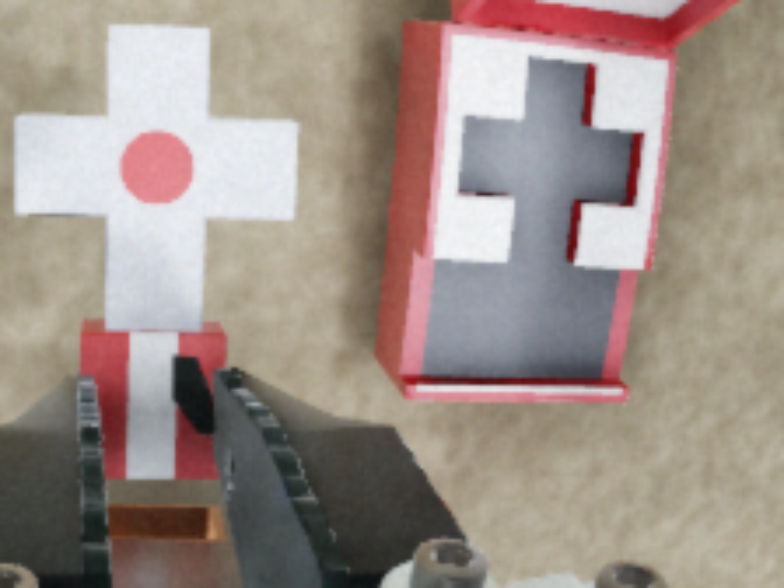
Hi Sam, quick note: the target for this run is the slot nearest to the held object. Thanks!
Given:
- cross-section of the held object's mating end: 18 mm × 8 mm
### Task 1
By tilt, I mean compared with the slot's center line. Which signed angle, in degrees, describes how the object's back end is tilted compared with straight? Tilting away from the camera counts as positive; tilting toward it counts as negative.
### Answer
+4°

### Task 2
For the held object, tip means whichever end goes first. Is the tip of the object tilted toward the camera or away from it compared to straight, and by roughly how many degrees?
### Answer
Toward the camera, 4°
